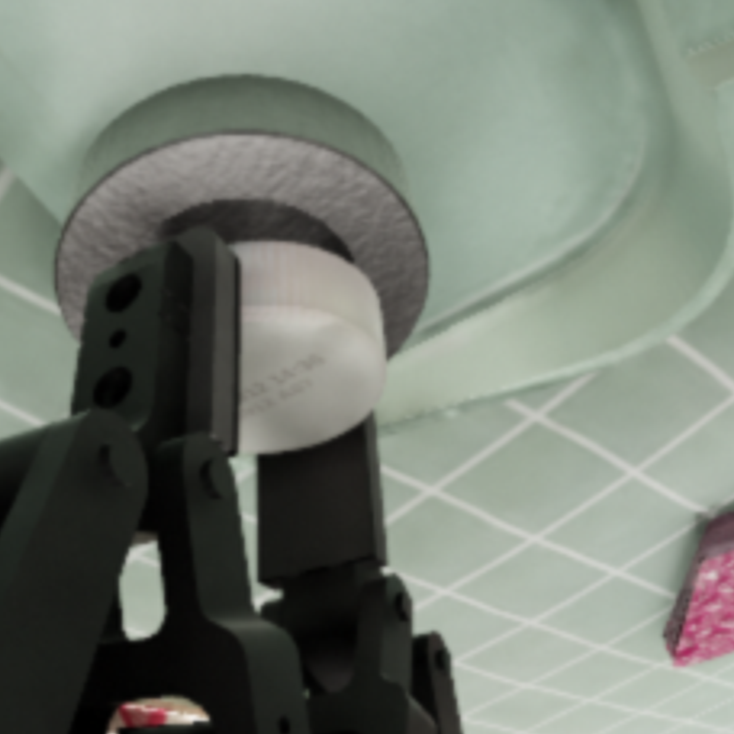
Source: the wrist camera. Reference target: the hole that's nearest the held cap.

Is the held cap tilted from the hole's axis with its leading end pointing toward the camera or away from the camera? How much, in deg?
8.5° toward
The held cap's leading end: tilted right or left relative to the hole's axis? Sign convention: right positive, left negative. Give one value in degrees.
-0.3
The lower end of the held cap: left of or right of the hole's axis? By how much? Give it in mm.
4 mm right
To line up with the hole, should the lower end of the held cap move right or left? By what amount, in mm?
4 mm left
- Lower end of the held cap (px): [261, 319]
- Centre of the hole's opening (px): [241, 294]
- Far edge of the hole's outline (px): [243, 374]
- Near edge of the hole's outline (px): [239, 198]
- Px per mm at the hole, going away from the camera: 4.1
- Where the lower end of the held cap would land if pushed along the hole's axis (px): [261, 292]
